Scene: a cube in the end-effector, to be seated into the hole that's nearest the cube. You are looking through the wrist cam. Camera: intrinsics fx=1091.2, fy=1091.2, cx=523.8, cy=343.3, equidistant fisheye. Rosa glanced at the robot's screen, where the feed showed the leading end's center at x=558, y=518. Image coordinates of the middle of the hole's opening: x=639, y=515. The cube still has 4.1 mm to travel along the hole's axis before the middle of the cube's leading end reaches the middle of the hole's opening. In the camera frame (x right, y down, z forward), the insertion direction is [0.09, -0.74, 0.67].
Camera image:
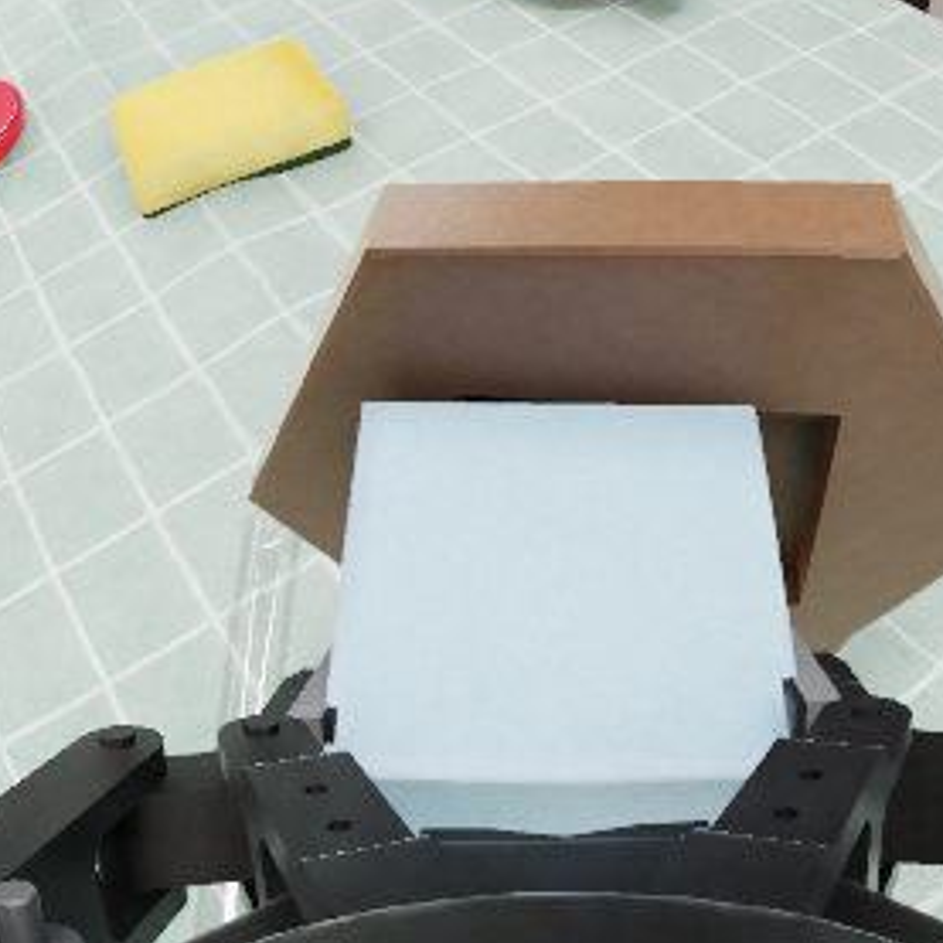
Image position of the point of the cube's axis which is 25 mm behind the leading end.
x=558, y=630

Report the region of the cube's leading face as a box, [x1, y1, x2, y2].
[342, 383, 758, 616]

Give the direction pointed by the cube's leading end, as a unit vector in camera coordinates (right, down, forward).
[0.01, -0.71, 0.71]

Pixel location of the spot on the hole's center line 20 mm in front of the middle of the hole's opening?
x=636, y=603

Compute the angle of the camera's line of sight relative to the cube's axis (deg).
54 degrees

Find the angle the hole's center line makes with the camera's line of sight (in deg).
57 degrees

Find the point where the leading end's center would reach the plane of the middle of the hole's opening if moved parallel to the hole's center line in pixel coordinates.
x=559, y=500

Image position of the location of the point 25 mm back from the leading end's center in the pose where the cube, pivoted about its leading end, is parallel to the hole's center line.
x=547, y=633

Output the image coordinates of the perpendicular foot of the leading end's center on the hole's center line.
x=638, y=532

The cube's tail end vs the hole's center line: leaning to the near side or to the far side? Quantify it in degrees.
Near side, 3 degrees

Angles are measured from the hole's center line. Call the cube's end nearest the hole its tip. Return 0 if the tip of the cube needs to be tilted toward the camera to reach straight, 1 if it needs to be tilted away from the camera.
0

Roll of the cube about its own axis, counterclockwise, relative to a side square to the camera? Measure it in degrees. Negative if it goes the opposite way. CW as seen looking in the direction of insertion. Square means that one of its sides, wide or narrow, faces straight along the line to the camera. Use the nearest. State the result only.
2

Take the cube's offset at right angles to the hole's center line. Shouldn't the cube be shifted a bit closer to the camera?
No
